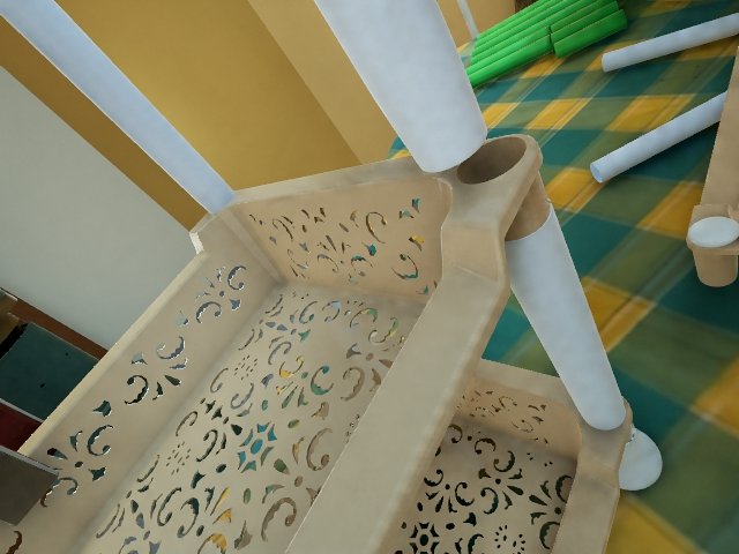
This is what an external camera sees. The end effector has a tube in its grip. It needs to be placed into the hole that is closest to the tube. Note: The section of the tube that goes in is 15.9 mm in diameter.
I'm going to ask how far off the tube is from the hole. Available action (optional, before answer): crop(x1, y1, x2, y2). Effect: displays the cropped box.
crop(260, 0, 620, 360)
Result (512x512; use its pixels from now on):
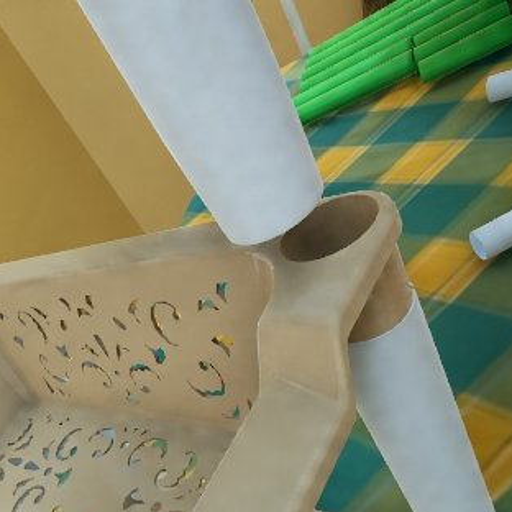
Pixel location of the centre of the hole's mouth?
[326, 228]
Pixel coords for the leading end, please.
[274, 212]
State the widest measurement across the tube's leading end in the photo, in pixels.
110 px
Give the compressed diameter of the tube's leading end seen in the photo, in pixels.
44 px
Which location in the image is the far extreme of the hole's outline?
[315, 207]
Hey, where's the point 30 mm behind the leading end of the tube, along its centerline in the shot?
[165, 2]
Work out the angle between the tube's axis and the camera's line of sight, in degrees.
65 deg
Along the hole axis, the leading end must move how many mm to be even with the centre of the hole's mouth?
10.2 mm
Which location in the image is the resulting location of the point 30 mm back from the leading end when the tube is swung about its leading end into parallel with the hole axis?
[165, 2]
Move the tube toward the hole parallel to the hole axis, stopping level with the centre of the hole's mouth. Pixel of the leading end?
[302, 265]
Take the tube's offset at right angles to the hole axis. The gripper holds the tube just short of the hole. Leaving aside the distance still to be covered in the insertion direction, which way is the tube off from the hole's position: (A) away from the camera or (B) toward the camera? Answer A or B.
B
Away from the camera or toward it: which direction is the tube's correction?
Away from the camera.
